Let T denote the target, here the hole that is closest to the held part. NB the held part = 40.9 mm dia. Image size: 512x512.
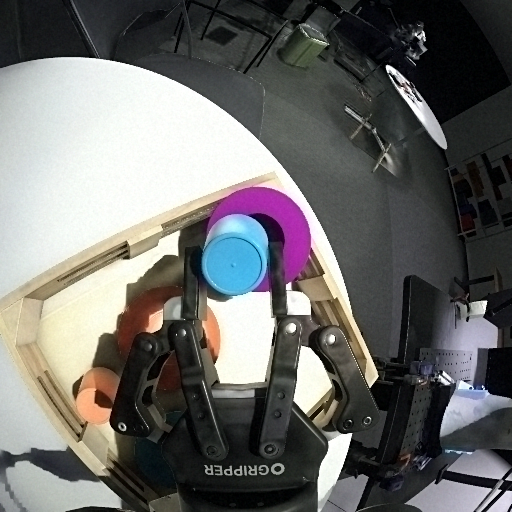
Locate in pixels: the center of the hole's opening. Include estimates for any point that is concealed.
(257, 240)

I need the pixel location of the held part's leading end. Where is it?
(237, 245)

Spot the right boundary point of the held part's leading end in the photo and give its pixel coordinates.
(268, 244)

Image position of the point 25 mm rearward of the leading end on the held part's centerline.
(235, 252)

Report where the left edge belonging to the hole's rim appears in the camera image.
(230, 240)

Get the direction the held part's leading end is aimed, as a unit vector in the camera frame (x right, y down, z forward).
[-0.04, -0.22, 0.98]

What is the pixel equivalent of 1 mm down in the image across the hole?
1.3

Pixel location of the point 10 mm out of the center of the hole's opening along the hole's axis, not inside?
(255, 242)

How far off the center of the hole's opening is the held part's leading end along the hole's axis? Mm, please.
Hard to tell from nearly end-on: roughly 26 to 47 mm. A look from the side would settle it.

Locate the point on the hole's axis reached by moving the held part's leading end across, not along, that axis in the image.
(251, 246)

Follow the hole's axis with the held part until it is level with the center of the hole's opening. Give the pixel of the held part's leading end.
(245, 239)

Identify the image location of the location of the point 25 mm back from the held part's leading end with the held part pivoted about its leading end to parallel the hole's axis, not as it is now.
(228, 250)

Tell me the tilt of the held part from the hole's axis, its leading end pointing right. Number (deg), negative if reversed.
-9

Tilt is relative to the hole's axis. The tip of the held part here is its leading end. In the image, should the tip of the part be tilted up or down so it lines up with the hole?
down

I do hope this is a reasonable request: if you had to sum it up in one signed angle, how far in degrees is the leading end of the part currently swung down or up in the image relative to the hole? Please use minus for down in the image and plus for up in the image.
+3°
